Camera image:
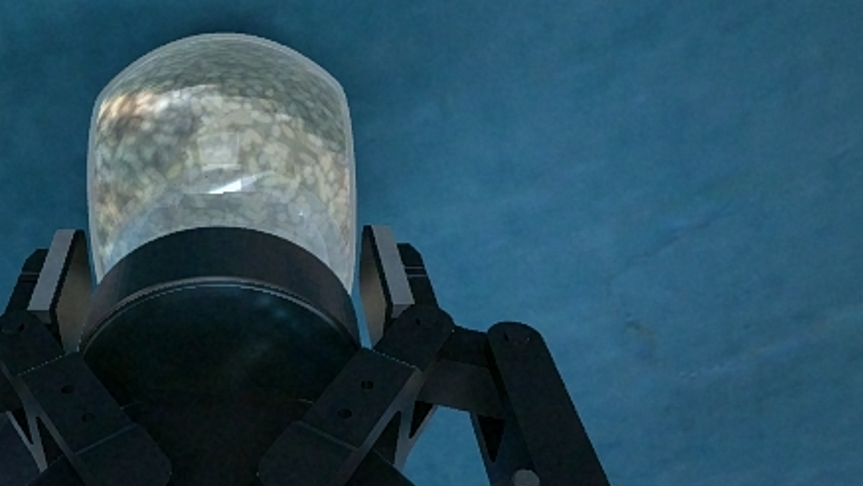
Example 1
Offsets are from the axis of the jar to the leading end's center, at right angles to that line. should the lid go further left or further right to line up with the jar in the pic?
further right

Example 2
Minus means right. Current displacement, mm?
1 mm

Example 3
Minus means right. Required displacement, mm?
-1 mm

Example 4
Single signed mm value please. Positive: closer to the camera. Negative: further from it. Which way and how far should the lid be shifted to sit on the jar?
3

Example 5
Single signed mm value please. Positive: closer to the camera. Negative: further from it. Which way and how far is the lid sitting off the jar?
-3
